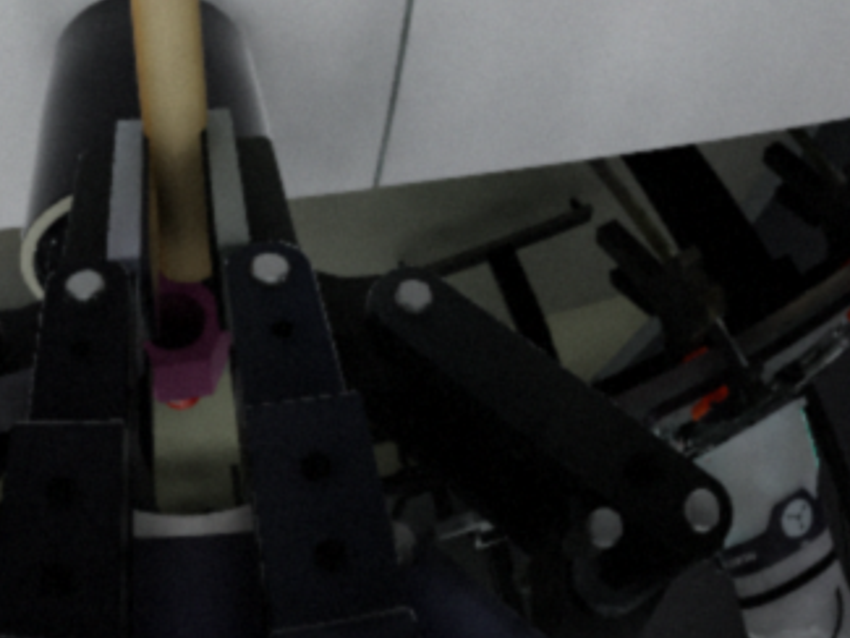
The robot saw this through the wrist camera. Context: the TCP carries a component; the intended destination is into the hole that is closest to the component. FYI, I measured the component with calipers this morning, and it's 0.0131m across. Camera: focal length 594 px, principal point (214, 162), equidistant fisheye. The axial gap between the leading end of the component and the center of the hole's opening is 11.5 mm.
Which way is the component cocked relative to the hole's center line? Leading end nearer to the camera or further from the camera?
nearer
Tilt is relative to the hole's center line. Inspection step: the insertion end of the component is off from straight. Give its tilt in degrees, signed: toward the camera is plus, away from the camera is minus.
13°
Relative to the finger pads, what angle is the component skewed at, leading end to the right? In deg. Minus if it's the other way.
0
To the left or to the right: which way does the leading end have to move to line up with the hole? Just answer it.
left
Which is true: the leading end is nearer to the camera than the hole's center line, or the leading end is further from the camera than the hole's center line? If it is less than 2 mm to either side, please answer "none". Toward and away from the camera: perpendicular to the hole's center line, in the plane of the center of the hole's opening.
further
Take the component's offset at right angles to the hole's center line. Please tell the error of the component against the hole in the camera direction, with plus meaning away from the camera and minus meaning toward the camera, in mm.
+7.3 mm
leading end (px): (188, 261)
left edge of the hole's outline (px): (139, 324)
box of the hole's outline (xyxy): [139, 292, 205, 349]
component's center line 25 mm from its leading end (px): (179, 164)
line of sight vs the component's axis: 48°
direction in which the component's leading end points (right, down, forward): [0.05, 0.84, 0.54]
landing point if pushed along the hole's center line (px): (191, 289)
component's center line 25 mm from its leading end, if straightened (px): (179, 183)
